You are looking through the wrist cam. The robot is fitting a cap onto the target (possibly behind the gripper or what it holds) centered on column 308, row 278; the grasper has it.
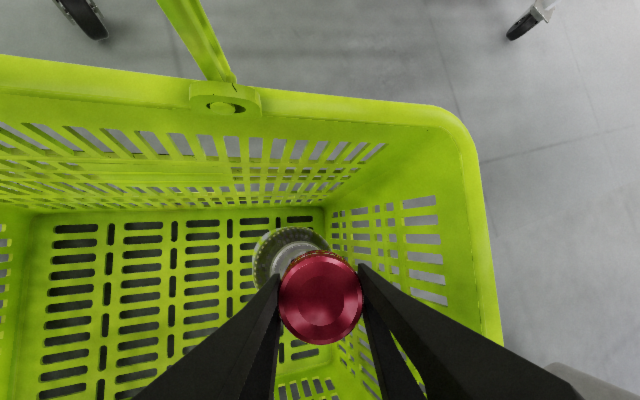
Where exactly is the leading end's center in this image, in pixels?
(319, 288)
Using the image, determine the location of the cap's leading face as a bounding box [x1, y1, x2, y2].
[281, 249, 356, 328]
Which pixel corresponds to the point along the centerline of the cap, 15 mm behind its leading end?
(320, 297)
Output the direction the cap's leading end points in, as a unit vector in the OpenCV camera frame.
[-0.04, 0.12, 0.99]
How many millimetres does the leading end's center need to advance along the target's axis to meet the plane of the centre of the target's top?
23 mm
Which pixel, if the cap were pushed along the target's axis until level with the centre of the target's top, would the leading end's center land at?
(308, 278)
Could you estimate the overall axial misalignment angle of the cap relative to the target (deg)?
15°
